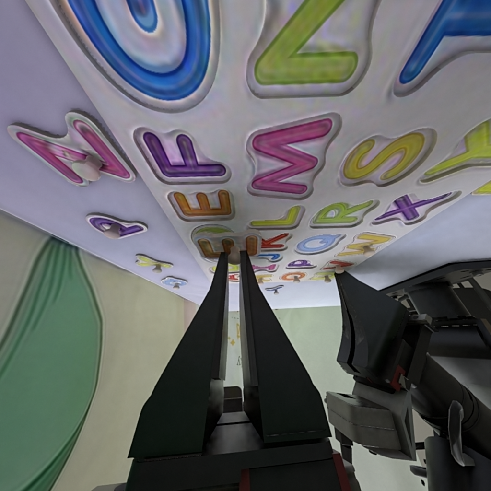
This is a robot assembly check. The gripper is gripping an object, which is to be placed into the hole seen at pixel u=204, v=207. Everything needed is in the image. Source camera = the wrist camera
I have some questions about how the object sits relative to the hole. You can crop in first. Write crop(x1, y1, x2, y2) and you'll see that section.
crop(90, 100, 290, 300)
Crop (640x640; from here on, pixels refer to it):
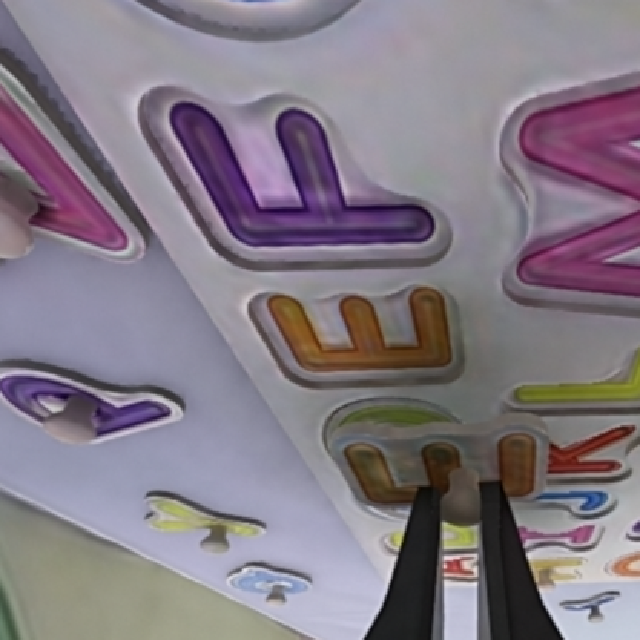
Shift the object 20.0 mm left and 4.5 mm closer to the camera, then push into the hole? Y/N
No. Swing the object's tail end 3 degrees farther from the camera, pivoting on its leading end. Then make that move, and slide it straight in.
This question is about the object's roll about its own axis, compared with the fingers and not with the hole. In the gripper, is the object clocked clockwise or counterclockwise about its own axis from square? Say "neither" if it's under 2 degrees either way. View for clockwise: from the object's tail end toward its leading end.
Counterclockwise
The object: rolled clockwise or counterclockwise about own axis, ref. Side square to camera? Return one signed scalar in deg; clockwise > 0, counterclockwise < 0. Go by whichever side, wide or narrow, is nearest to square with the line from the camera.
-8
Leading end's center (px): (445, 460)
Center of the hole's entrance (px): (364, 343)
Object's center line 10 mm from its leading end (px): (444, 499)
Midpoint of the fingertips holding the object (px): (463, 521)
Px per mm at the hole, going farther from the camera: 3.0
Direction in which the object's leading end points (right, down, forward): [-0.04, -0.83, 0.55]
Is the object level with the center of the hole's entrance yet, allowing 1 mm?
No
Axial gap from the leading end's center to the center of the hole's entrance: 27.2 mm
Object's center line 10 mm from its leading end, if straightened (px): (444, 500)
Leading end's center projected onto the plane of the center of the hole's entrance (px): (447, 366)
